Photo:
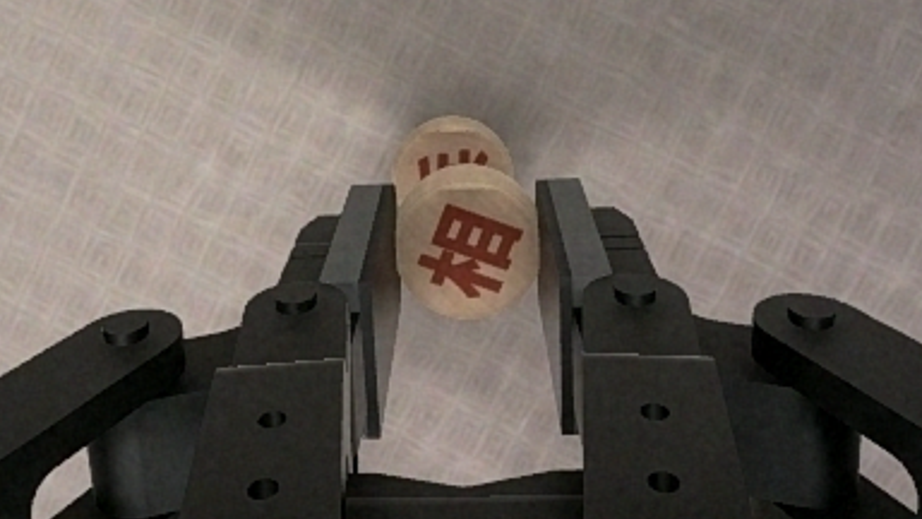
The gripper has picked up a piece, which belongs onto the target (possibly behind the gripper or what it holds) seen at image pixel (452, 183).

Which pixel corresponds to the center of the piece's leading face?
[467, 227]

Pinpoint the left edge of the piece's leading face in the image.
[398, 226]

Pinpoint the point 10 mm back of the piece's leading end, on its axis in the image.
[468, 252]

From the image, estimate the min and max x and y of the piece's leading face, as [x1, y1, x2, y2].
[398, 161, 537, 291]

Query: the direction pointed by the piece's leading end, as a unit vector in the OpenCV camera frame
[0.03, -0.22, 0.98]

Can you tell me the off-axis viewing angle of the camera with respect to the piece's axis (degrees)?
23

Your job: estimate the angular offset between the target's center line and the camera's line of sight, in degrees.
15

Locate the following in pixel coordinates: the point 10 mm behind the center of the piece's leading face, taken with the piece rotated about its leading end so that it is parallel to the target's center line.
[468, 246]

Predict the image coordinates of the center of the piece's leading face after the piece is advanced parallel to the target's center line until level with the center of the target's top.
[465, 183]

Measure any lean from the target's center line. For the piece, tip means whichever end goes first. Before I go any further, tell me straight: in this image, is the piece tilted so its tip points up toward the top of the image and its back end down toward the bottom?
Yes

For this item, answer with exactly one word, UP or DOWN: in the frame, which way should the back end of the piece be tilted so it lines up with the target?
UP

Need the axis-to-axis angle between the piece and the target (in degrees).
6
